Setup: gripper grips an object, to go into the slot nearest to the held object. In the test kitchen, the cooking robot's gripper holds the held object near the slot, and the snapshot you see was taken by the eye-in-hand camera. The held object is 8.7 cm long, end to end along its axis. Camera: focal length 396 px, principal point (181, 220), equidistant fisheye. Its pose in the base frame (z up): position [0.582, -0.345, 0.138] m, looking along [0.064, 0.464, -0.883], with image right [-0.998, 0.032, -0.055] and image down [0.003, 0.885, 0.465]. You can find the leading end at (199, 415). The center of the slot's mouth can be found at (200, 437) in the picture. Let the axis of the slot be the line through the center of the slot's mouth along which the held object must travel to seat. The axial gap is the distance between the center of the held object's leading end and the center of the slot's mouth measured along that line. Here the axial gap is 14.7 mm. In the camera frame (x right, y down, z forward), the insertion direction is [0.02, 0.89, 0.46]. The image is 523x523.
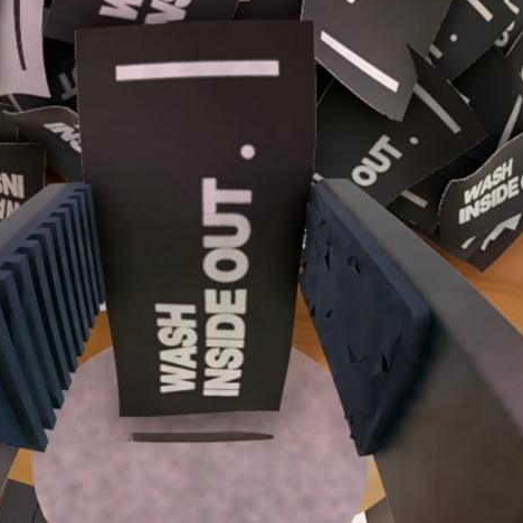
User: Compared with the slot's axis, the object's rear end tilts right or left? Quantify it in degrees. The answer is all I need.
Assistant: left, 1.1°
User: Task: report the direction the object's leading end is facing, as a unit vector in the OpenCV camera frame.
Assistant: [0.03, 0.93, 0.36]
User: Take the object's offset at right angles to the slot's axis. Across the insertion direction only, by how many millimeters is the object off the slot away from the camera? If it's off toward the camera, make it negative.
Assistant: -2.3 mm
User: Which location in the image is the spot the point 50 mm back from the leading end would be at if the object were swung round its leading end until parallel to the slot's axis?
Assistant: (201, 245)
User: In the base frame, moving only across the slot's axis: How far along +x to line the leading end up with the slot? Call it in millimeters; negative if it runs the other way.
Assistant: -0.4
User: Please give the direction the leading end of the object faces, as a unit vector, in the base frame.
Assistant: [-0.01, 0.99, 0.11]
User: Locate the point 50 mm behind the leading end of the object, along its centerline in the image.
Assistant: (197, 230)
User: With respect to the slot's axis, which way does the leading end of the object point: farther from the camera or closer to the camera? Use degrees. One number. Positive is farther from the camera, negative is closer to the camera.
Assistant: -6.6
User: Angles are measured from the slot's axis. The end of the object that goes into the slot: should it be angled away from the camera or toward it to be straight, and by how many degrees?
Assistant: Away from the camera, 6.6°
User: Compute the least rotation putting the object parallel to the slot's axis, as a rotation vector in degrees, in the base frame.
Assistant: [-7, 0, -1]
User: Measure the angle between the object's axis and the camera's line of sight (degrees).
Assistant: 40.6°
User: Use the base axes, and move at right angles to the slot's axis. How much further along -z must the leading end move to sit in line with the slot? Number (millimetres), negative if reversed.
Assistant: +2.3
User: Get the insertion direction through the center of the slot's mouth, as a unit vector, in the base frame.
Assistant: [0.01, 1.00, 0.00]
